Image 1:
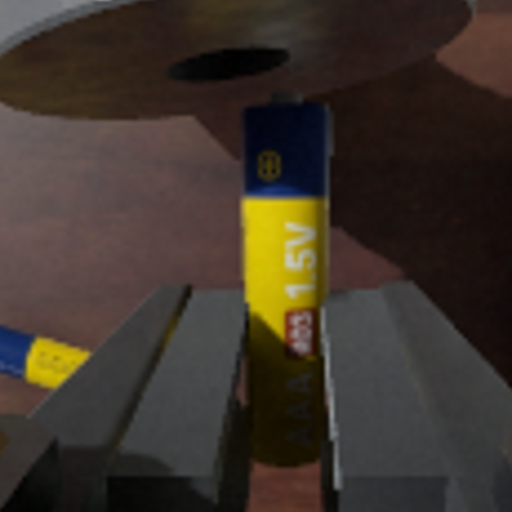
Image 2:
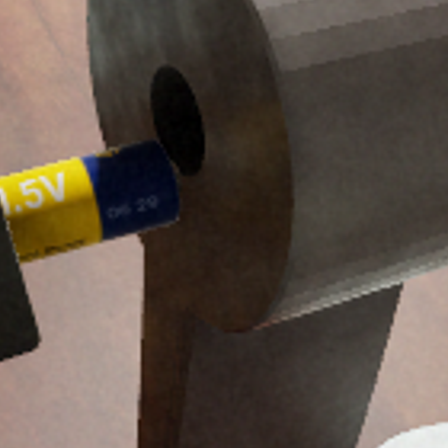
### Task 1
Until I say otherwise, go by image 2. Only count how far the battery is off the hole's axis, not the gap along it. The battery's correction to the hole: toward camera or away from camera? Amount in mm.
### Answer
Away from camera, 2.6 mm.

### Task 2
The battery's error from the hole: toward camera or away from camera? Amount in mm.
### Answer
Toward camera, 2.6 mm.

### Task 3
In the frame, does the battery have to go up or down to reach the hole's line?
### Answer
It has to go up in the frame.

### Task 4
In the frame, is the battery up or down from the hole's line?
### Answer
It's down from the line in the frame.

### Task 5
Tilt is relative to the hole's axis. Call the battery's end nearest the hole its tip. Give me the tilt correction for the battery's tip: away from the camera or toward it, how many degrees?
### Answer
Away from the camera, 10°

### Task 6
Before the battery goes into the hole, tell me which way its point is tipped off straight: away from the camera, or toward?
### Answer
Toward
